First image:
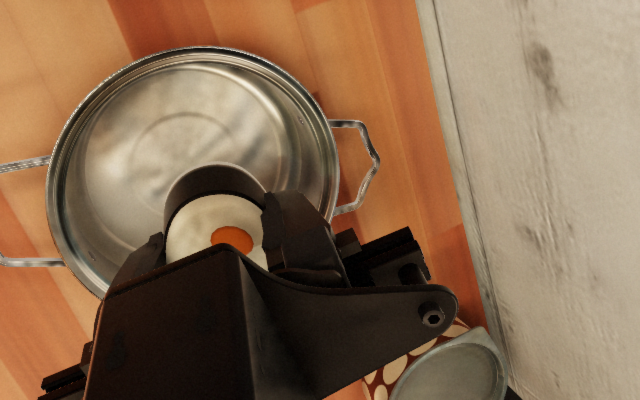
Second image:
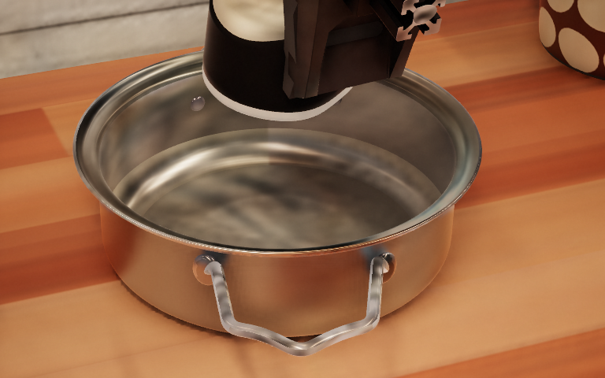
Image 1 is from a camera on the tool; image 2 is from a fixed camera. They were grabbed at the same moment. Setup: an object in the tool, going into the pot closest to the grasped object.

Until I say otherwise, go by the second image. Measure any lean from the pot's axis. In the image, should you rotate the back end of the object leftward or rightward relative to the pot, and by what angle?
Leftward, 6.3°
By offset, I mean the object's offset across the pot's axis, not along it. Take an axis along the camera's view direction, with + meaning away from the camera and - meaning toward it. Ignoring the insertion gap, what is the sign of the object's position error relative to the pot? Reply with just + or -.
+
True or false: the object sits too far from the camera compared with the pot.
True
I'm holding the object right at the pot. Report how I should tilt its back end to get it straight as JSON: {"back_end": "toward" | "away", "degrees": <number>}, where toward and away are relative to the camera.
{"back_end": "away", "degrees": 10.0}
